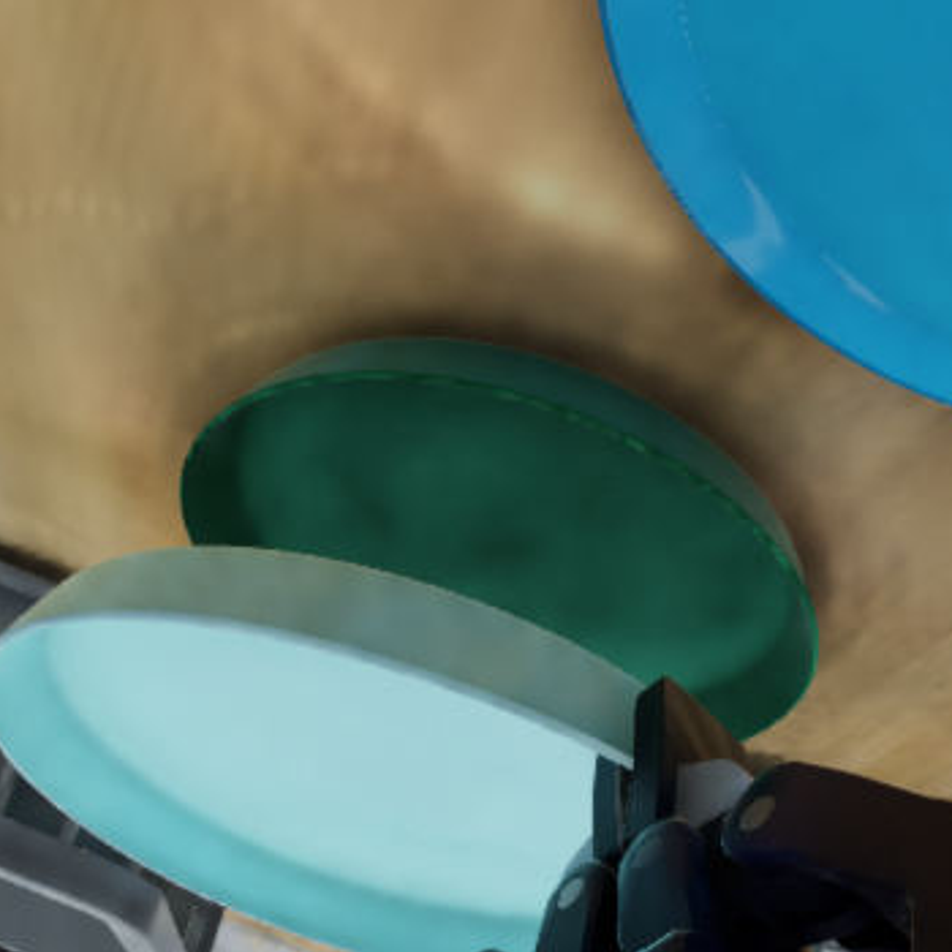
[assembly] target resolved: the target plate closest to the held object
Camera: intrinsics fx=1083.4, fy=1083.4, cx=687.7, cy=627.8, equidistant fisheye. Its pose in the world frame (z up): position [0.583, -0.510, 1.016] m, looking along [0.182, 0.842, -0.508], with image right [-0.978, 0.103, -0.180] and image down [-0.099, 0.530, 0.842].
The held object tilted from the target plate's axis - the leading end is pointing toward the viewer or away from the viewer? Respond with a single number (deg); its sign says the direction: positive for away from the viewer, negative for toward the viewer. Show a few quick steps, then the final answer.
If it were straight, the held object would be seen about 71° from end-on
It's seen about 68° from end-on
Its rear end leans 71 - 68 = 3° toward the viewer, so its leading end points away from the viewer
Answer: 3
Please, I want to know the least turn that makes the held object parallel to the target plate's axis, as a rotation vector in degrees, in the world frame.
[-3, 2, 0]
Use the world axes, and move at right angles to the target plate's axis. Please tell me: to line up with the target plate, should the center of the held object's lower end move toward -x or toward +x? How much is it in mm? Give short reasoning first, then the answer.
Move to the right ≈ 10.5 mm, along [-0.90, 0.43, 0.00]
Move away from the viewer ≈ 27.7 mm, along [0.43, 0.90, 0.00]
x: 10.5 × -0.9 + 27.7 × 0.43 = 2.5 mm
Answer: +x, 2.5 mm
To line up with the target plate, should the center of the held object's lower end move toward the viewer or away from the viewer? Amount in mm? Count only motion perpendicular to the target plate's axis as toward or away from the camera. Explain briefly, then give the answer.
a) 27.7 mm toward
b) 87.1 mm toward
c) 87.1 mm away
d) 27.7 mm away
Leading end at (389, 773), target plate at (485, 611)
Gap along the axis ≈ 63.1 mm
Pushed straight in, it lands at (465, 548)
Its miss has a component of 52.1 px toward the viewer
Scale that way ≈ 1.88 px/mm
Offset = 52.1 / 1.88 = 27.7 mm
Answer: d
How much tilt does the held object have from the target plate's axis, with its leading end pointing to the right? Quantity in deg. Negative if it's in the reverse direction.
-1
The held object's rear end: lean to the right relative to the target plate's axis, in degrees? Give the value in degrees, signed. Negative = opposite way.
1
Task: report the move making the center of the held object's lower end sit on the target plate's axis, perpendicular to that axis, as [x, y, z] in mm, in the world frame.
[2.5, 29.5, 0.0]
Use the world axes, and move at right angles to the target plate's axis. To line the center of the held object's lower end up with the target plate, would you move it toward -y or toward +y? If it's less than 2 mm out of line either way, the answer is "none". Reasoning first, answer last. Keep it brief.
Move to the right ≈ 10.5 mm, along [-0.90, 0.43, 0.00]
Move away from the viewer ≈ 27.7 mm, along [0.43, 0.90, 0.00]
y: 10.5 × 0.43 + 27.7 × 0.9 = 29.4 mm
Answer: +y
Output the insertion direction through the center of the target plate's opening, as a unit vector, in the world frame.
[0.00, 0.00, -1.00]
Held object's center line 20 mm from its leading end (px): (365, 852)
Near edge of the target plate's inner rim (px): (560, 414)
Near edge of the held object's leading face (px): (441, 579)
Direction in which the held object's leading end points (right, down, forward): [0.15, -0.82, 0.55]
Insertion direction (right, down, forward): [0.18, -0.84, 0.51]
